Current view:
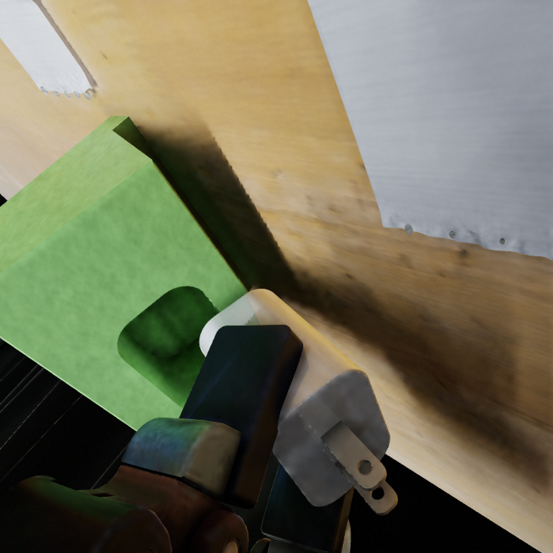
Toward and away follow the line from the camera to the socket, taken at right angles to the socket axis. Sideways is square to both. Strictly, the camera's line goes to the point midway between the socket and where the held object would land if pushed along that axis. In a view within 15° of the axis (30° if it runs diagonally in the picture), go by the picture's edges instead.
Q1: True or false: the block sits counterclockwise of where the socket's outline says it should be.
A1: False.
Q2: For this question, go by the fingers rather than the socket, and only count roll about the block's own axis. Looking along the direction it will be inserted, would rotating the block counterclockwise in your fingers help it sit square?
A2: Yes
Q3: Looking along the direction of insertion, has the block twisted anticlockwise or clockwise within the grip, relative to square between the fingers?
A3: clockwise
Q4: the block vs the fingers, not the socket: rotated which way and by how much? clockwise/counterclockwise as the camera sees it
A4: clockwise, 9.2°
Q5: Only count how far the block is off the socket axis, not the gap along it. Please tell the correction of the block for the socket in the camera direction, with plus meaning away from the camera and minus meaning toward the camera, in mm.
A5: -13 mm
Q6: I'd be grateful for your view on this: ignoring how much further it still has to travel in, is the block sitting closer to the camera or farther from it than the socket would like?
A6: farther
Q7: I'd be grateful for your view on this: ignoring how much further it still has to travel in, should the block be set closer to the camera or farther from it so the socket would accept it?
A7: closer
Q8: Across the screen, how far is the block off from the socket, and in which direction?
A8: 16 mm to the right
